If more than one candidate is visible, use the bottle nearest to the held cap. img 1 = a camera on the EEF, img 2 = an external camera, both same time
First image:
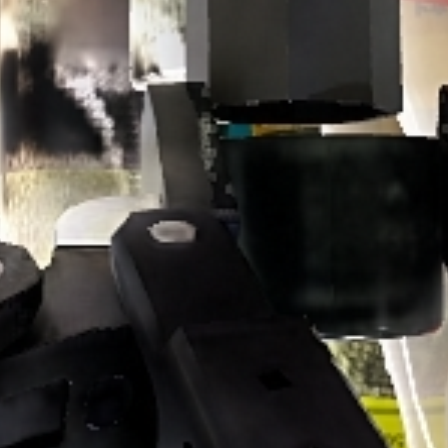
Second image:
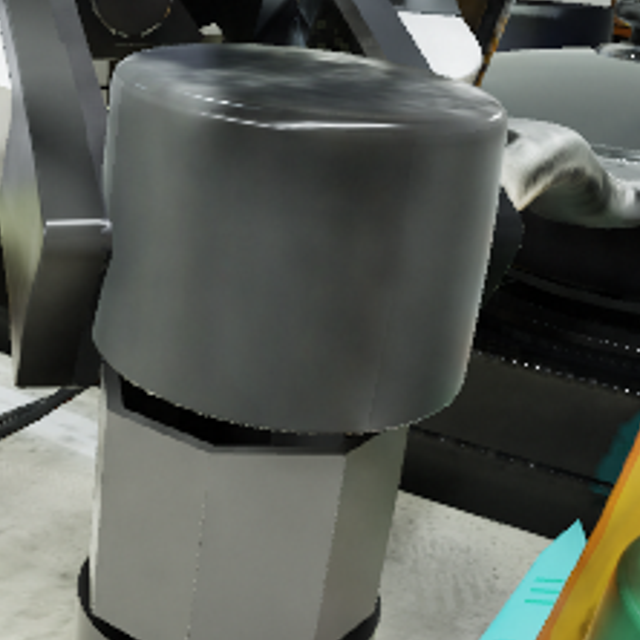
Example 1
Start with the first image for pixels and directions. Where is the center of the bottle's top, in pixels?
[292, 114]
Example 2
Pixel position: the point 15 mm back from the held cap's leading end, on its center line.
[314, 256]
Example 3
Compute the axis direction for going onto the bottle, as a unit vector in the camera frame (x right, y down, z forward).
[0.01, -0.98, 0.19]
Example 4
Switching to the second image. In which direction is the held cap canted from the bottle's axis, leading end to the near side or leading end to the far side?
Far side
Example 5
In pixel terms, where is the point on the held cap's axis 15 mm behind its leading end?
[300, 184]
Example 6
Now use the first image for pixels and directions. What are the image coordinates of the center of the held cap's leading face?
[311, 139]
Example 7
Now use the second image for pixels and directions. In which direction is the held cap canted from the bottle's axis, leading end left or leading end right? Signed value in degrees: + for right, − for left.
-2.6
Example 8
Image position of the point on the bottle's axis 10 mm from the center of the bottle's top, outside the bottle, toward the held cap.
[262, 279]
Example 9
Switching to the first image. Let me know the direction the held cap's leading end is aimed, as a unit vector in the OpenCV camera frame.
[-0.01, -0.99, 0.13]
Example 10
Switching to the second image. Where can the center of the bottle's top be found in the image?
[251, 387]
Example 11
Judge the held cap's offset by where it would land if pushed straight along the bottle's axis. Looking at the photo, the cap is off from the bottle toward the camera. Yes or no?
No
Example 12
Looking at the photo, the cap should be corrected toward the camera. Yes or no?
Yes
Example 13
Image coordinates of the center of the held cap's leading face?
[277, 346]
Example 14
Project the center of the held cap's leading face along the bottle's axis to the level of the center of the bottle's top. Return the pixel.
[273, 382]
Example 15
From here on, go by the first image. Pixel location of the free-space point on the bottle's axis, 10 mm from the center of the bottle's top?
[293, 190]
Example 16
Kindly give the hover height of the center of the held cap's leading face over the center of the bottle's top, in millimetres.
3.4
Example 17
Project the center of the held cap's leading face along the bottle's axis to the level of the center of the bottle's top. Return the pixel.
[311, 113]
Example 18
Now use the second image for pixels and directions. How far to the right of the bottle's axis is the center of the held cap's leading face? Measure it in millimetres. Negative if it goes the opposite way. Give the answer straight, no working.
1.9
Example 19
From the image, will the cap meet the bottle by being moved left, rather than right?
Yes
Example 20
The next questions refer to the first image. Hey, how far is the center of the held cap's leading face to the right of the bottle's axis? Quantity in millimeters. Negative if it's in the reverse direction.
2.4
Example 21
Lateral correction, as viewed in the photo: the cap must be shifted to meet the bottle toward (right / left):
Left
